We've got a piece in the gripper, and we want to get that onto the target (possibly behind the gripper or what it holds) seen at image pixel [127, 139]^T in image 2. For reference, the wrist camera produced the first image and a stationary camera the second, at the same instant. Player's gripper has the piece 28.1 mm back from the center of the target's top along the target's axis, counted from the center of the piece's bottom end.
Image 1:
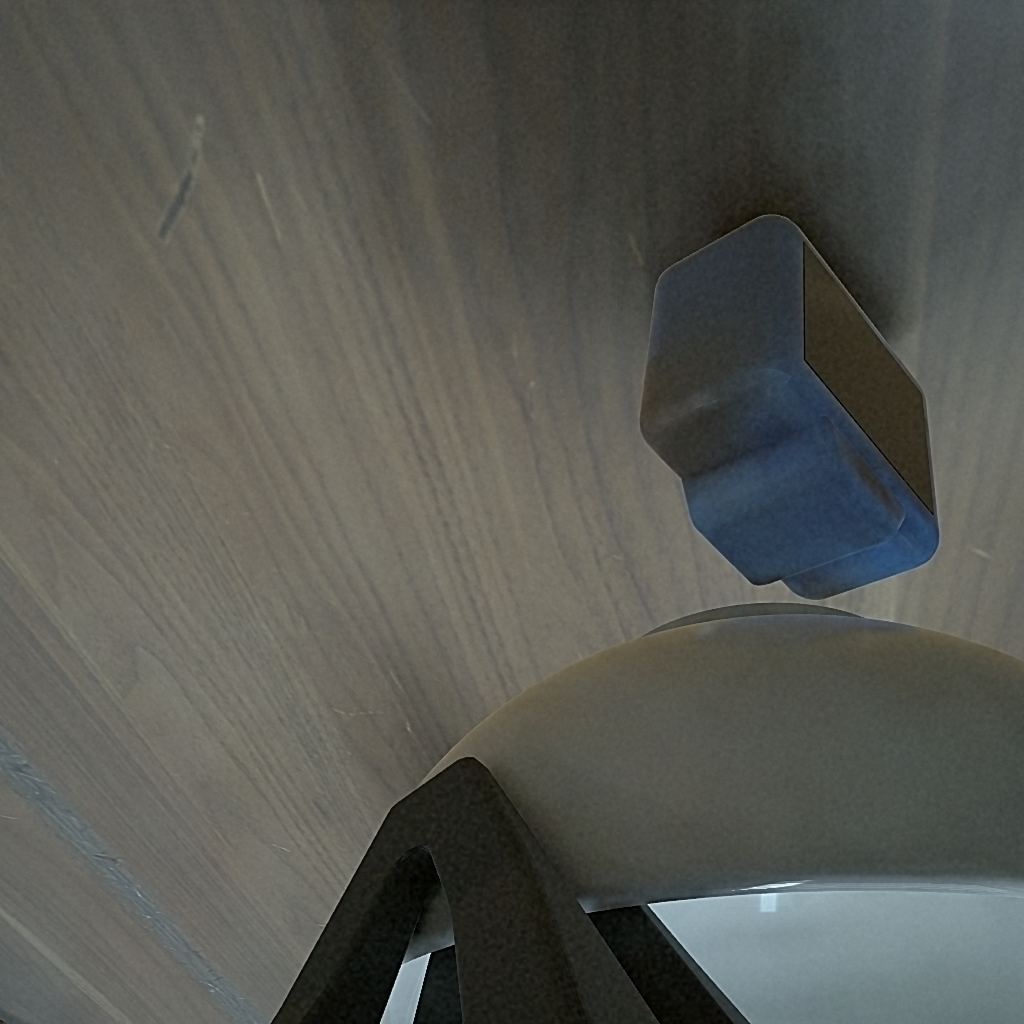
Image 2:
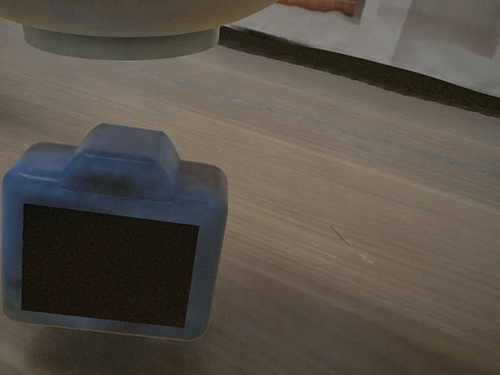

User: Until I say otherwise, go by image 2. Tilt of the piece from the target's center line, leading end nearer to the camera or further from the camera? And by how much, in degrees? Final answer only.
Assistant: 3° further

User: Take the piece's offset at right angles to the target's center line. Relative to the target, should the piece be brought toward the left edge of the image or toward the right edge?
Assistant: It should be brought toward the right edge.

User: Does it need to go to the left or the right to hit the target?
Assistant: right

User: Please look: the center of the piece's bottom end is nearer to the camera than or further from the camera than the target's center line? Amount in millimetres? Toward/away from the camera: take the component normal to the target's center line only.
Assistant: 10.3 mm further

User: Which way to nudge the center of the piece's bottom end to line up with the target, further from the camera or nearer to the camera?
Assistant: Nearer

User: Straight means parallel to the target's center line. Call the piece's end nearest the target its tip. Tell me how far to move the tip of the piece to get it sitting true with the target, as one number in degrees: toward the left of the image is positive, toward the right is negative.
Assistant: 7°

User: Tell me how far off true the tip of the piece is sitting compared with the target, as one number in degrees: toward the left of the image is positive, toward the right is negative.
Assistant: -7°
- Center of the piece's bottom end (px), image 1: (757,688)
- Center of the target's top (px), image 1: (792,537)
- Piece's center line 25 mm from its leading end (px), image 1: (770,818)
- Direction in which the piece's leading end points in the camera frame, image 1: [0.03, -0.78, 0.62]
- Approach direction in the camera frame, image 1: [0.16, -0.74, 0.65]
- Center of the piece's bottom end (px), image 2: (124,35)
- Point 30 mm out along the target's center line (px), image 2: (136,37)
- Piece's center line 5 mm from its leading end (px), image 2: (123,18)
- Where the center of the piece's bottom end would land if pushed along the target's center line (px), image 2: (116,127)
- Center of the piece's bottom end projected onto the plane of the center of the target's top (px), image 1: (760,567)

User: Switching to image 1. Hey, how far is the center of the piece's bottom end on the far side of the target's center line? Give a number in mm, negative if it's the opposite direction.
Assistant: 9.2

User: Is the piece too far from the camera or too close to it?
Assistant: Too far from the camera, by 9.2 mm.
